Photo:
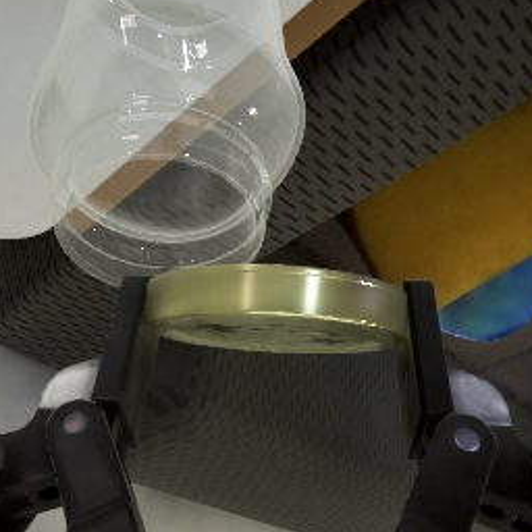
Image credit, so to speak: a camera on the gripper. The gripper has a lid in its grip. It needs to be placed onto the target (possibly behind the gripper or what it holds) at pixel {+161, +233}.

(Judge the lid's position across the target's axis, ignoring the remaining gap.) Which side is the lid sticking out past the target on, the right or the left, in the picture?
right
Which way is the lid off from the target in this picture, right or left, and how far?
Right, 30.6 mm
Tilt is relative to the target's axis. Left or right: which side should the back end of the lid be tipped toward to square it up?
Right
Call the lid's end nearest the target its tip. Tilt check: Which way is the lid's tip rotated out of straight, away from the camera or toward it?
The tip is rotated 25° toward the camera.
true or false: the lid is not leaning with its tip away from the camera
true
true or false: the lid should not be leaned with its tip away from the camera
false
